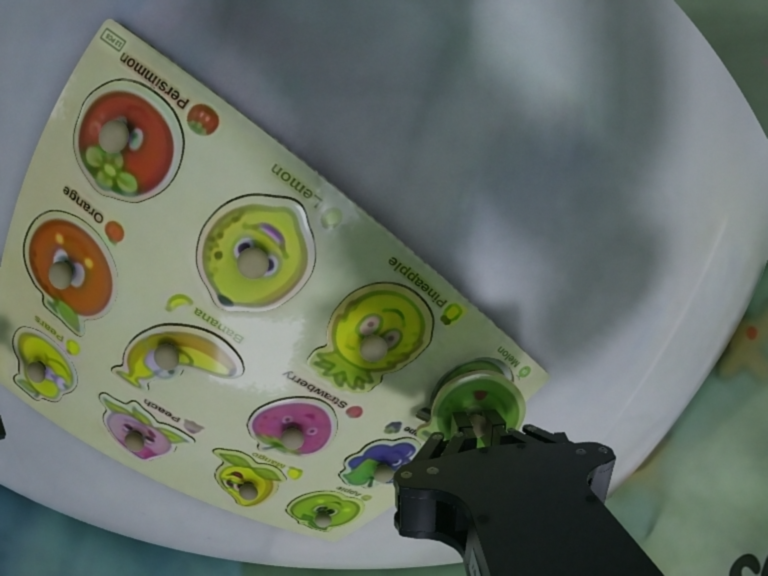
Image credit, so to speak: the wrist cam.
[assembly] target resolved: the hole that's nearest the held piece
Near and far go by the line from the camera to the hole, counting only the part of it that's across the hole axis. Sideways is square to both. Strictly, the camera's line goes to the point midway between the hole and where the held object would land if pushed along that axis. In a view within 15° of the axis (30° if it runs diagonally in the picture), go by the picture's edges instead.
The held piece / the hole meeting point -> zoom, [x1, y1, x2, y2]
[320, 320, 510, 510]
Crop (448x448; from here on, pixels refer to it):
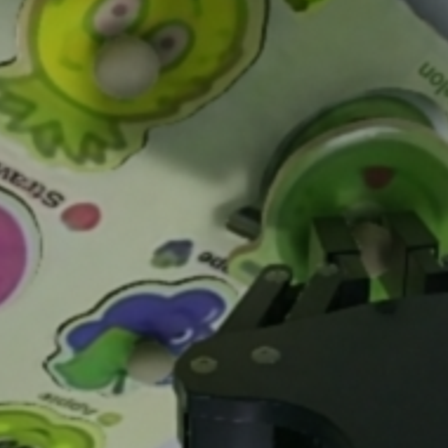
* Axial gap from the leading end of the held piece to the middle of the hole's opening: 17.3 mm
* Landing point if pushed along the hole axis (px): (330, 190)
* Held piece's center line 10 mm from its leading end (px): (364, 262)

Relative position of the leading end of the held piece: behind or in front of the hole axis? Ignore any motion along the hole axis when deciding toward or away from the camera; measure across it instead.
In front

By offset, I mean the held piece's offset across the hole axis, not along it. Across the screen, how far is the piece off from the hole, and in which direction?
3.0 mm to the left

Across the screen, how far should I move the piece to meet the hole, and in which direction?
3.0 mm to the right
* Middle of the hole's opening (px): (344, 192)
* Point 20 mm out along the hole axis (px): (375, 248)
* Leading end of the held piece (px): (355, 238)
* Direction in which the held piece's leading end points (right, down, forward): [0.01, -0.23, 0.97]
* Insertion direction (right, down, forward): [-0.19, -0.43, 0.88]
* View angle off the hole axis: 50.0 deg
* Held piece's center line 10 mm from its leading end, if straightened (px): (371, 269)

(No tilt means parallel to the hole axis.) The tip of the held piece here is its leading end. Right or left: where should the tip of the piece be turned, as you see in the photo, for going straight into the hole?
left

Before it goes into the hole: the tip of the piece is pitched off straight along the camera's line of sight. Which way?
Away from the lens

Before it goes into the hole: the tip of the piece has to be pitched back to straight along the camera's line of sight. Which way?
Toward the lens
